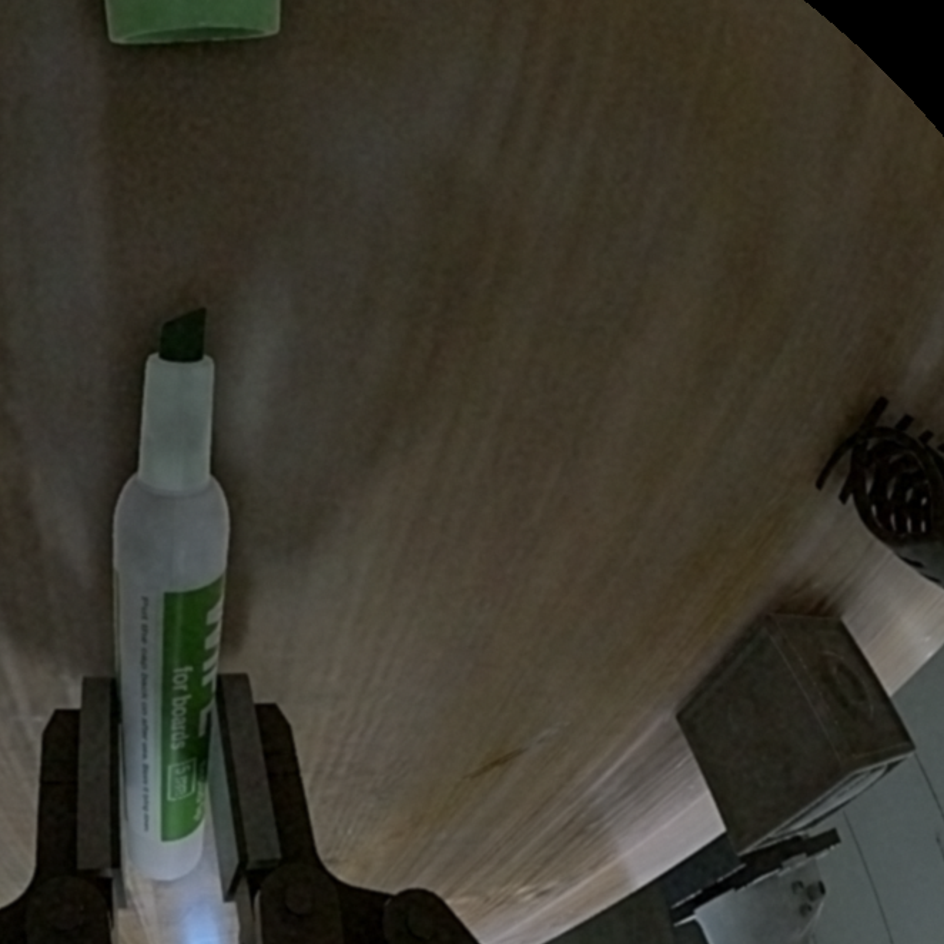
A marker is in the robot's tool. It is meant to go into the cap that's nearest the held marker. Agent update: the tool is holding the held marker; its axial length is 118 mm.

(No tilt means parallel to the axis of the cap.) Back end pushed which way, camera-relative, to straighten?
Away from the camera.

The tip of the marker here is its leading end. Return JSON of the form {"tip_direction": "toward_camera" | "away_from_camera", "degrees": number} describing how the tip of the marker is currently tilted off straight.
{"tip_direction": "away_from_camera", "degrees": 8}

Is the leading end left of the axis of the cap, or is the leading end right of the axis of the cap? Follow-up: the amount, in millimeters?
Left, 1.7 mm

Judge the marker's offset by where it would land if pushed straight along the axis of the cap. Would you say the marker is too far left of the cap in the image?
Yes

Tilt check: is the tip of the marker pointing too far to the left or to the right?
right
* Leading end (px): [192, 306]
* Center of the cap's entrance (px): [194, 34]
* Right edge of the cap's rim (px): [267, 32]
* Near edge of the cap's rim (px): [195, 27]
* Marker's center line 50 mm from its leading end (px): [173, 630]
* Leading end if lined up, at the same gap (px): [208, 311]
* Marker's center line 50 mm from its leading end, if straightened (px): [213, 601]
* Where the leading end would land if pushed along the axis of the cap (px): [176, 37]
